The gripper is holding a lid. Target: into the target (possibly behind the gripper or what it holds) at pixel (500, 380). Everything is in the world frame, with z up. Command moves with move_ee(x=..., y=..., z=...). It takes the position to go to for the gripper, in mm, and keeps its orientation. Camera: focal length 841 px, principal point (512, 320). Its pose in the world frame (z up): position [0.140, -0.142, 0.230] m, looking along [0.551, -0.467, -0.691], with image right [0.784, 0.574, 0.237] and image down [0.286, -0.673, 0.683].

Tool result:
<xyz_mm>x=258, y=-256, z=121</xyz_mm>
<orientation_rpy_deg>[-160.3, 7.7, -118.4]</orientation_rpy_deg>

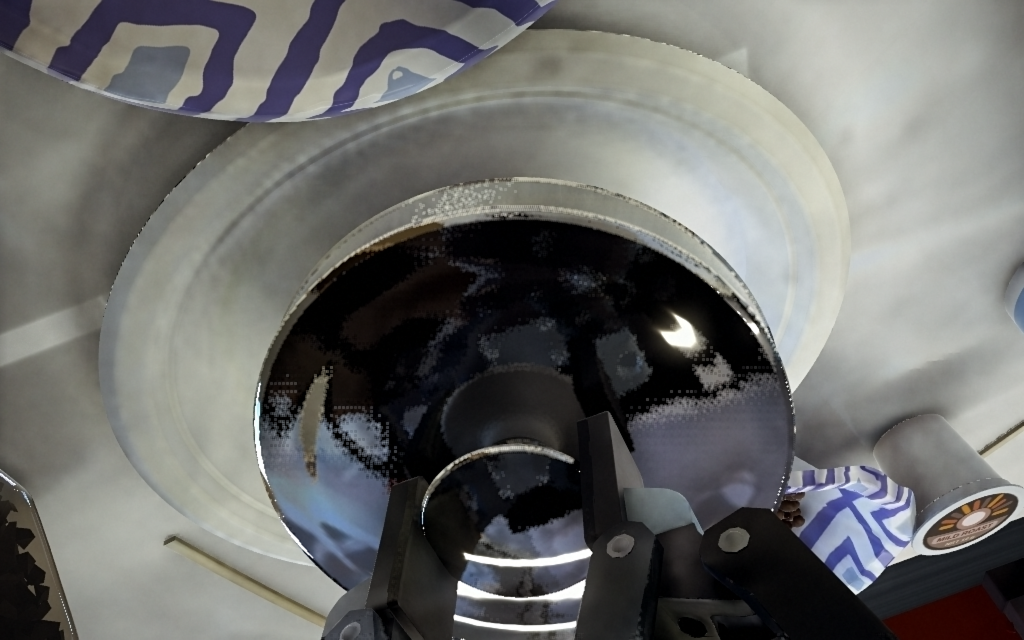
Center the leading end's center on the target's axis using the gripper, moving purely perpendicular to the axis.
move_ee(x=277, y=-277, z=121)
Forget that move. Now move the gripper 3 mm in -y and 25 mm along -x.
move_ee(x=233, y=-259, z=121)
